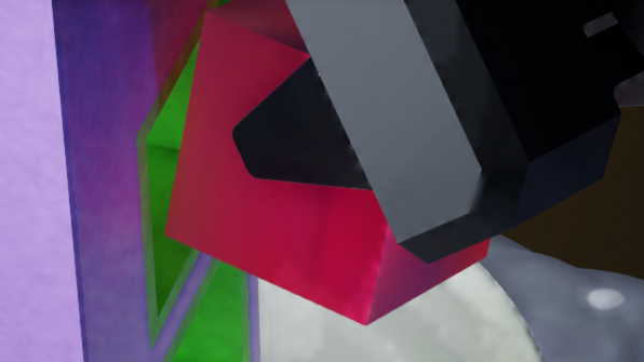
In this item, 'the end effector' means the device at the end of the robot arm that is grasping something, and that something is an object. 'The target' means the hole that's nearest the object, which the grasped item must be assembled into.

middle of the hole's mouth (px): (193, 151)
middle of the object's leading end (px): (249, 95)
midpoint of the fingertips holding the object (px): (312, 127)
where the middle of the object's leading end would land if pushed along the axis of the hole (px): (199, 85)
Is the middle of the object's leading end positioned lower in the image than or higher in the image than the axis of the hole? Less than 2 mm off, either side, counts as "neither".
higher
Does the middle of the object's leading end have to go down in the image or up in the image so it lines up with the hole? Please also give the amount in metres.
down, 0.0139 m
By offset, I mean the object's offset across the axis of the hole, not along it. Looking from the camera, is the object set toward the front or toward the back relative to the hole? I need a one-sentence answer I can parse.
It is set toward the front.
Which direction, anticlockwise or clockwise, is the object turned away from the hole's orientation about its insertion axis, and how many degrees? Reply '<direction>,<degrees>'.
clockwise,22
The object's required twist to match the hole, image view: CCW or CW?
CCW
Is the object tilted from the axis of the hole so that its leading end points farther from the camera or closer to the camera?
farther
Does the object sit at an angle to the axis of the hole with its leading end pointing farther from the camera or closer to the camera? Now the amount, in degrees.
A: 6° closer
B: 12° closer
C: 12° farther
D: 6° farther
C
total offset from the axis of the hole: 0.0151 m
